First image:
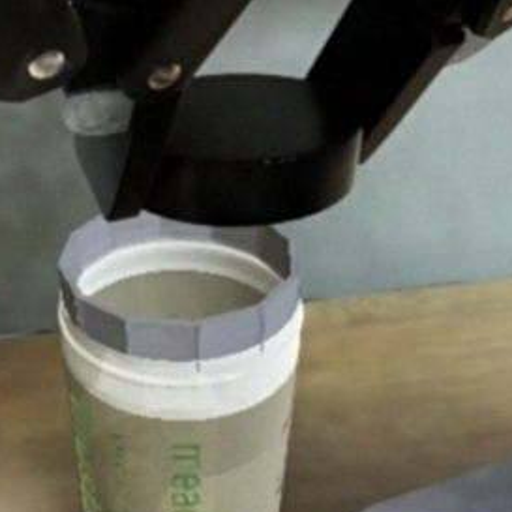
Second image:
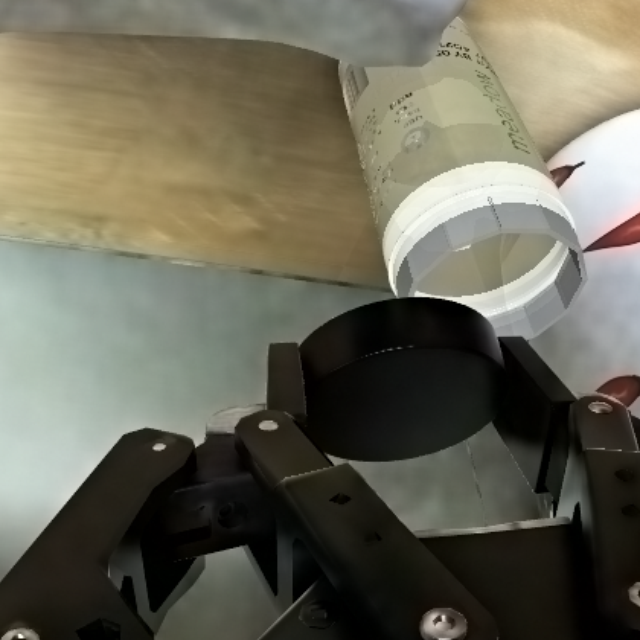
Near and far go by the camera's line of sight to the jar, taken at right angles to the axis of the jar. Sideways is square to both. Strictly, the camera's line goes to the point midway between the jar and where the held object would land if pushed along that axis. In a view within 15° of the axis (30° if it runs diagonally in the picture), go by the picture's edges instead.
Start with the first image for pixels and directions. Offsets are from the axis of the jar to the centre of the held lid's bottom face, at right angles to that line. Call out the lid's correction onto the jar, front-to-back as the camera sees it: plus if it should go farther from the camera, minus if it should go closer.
-27 mm
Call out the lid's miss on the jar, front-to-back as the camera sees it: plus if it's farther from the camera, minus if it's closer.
+27 mm
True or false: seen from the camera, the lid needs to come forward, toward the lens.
True
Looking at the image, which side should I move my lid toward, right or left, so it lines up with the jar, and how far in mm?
Left, 10 mm
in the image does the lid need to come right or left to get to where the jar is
left
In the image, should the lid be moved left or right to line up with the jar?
Left
